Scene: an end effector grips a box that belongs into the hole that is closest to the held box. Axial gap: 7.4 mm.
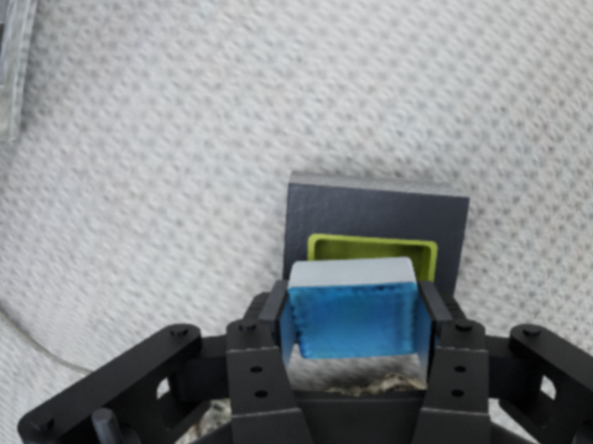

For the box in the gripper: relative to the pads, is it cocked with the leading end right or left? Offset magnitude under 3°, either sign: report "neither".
neither

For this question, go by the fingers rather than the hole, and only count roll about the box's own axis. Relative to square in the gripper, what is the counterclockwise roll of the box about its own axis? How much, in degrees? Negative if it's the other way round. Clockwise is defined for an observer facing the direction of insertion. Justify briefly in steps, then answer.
Across its leading end, its midline runs from (297, 295) to (412, 290)
Square in the fingers, that would run from (297, 292) to (412, 293)
So it's rolled about 4° counterclockwise
So: 4

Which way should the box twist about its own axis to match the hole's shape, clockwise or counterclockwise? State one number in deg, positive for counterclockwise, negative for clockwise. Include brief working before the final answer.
Across its leading end, its midline runs from (297, 295) to (412, 290)
Matched to the hole, that would run from (297, 288) to (411, 297)
So it's rolled about 9° counterclockwise
So: -9

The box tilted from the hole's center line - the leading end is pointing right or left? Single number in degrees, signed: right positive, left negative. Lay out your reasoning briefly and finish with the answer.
Leading end at (355, 293)
10 mm back along its center line: (355, 308)
If it were straight, that would be at (358, 304)
The difference has a component of 4.0 px left
At about 2.73 px/mm, that's 4.0 / 2.73 = 1.5 mm
Its back end leans asin(1.5 / 10) = 9° that way, so its leading end points right
So: 9

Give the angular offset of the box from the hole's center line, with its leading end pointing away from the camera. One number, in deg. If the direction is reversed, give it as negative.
-8

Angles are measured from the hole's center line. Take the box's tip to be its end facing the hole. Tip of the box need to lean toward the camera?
No

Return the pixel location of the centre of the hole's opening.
(371, 283)

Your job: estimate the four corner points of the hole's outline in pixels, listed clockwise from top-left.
(315, 238), (434, 245), (421, 322), (309, 319)

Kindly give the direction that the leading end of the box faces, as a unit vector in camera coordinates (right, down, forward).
[-0.03, -0.35, 0.94]

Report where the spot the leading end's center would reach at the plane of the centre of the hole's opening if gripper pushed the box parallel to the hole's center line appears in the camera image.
(353, 286)

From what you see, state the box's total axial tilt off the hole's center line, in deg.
12°
